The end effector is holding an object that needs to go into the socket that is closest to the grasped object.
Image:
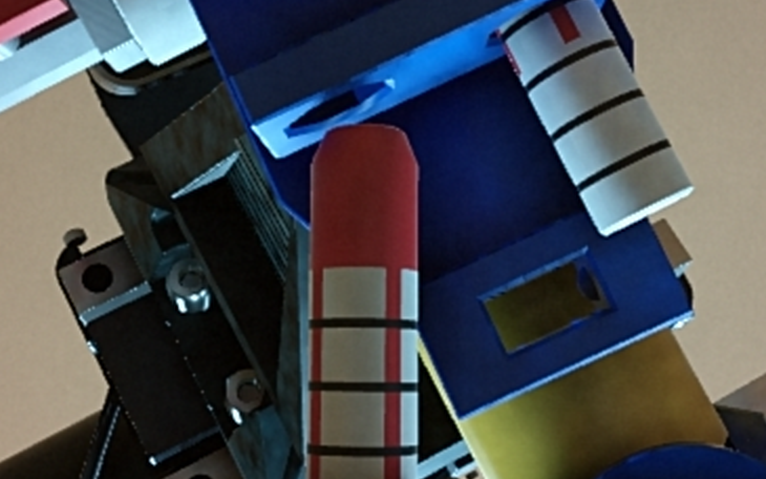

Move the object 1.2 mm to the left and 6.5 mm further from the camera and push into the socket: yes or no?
No. Swing the object's back end 26° to the right and 2° further from the camera, pivoting on its leading end. Then make that move, and guide it straight in.

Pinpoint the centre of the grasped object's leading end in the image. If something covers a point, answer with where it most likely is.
(364,130)

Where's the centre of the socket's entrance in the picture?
(339,108)

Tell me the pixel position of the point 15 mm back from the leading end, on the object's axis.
(363,308)

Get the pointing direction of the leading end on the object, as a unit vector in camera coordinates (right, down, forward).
[0.01, -0.99, 0.15]

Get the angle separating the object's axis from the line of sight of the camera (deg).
78

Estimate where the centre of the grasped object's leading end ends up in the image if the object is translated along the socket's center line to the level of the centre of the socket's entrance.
(344,88)

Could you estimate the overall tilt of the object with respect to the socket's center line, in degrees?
26
